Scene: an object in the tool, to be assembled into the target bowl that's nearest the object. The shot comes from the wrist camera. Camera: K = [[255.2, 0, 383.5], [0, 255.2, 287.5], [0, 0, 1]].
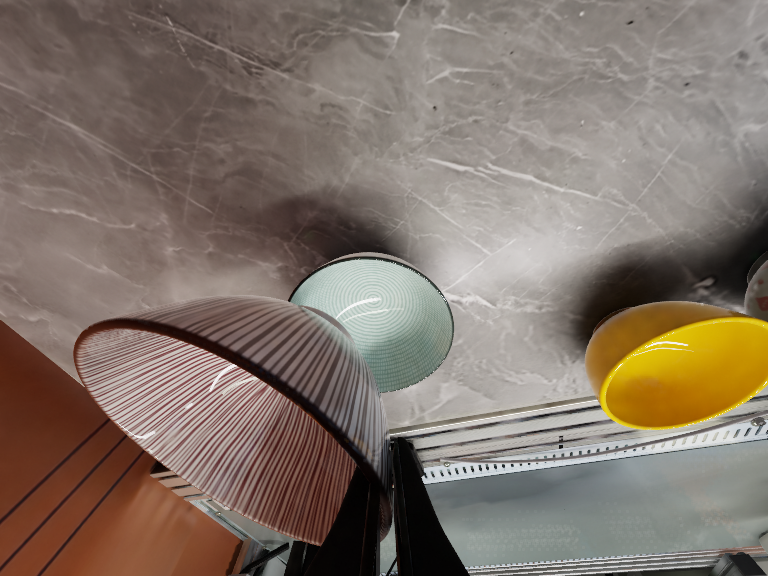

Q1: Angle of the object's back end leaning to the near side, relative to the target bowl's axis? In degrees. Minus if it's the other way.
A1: -5

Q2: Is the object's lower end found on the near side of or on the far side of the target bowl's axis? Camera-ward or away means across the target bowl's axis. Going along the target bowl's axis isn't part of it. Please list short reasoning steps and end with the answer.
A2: Leading end at [314, 343], target bowl at [369, 335]
Gap along the axis ≈ 30.5 mm
Pushed straight in, it lands at [327, 311]
Its miss has a component of 14.2 px to the near side
Scale that way ≈ 1.22 px/mm
Offset = 14.2 / 1.22 = 11.6 mm
Answer: Near side

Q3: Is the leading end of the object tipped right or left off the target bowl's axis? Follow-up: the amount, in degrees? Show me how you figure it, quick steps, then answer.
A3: Leading end at [314, 343]
50 mm back along its center line: [246, 432]
If it were straight, that would be at [277, 435]
The difference has a component of 33.6 px left
At about 2.81 px/mm, that's 33.6 / 2.81 = 12.0 mm
Its back end leans asin(12.0 / 50) = 14° that way, so its leading end points right
Answer: Right, 14°

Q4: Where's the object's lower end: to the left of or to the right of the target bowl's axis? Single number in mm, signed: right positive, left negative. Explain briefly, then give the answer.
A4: Leading end at [314, 343], target bowl at [369, 335]
Gap along the axis ≈ 30.5 mm
Pushed straight in, it lands at [327, 311]
Its miss has a component of 46.4 px left
Scale that way ≈ 1.53 px/mm
Offset = 46.4 / 1.53 = 30.3 mm
Answer: -30.3

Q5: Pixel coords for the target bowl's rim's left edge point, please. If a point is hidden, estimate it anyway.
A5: [287, 317]

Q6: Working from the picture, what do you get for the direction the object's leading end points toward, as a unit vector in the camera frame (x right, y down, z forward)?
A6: [0.28, -0.48, 0.83]
